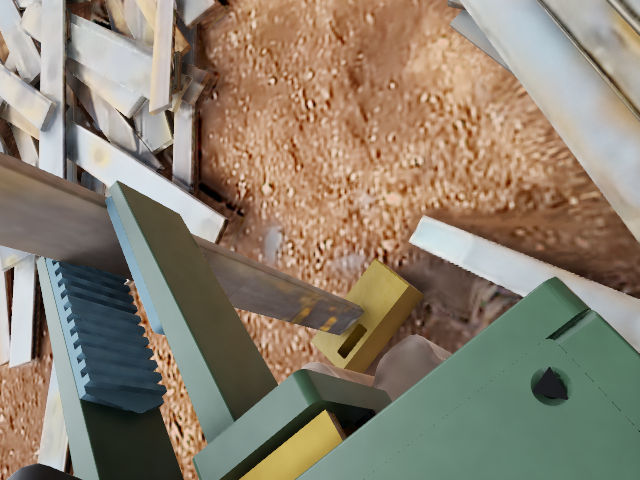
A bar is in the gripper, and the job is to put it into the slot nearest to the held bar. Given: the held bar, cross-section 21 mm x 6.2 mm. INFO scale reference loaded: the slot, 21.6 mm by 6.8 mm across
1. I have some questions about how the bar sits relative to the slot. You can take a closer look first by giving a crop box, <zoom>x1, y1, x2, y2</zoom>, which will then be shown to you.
<zoom>260, 250, 390, 380</zoom>
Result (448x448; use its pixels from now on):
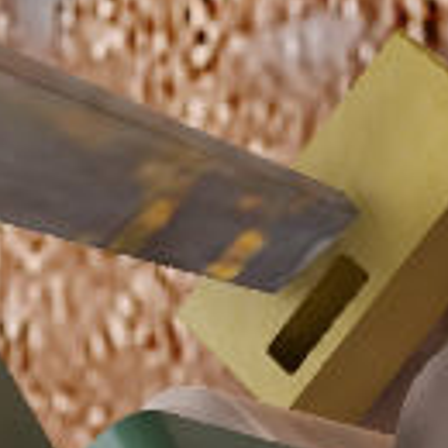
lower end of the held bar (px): [306, 242]
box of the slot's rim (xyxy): [263, 250, 371, 377]

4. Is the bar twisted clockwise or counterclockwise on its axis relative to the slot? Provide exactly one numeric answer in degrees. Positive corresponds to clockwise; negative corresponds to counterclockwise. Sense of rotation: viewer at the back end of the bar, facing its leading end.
10.2

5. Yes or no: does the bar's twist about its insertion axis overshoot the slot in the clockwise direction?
Yes
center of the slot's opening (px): [317, 313]
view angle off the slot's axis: 24.5°

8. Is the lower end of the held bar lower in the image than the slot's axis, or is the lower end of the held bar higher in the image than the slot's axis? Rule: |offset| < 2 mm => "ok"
higher

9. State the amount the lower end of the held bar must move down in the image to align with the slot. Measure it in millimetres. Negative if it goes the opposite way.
10
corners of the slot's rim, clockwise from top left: [342, 250], [371, 275], [291, 377], [263, 350]

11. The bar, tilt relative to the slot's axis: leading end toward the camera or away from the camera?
away

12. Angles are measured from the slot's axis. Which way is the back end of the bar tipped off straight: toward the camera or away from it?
The back end is tipped toward the camera.
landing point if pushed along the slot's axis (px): [308, 243]
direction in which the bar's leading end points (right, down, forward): [0.43, 0.27, 0.86]

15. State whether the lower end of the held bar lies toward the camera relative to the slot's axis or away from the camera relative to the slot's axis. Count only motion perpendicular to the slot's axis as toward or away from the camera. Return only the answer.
away

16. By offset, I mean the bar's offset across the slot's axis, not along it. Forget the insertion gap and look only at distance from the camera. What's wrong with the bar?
Too far from the camera.
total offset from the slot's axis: 12 mm
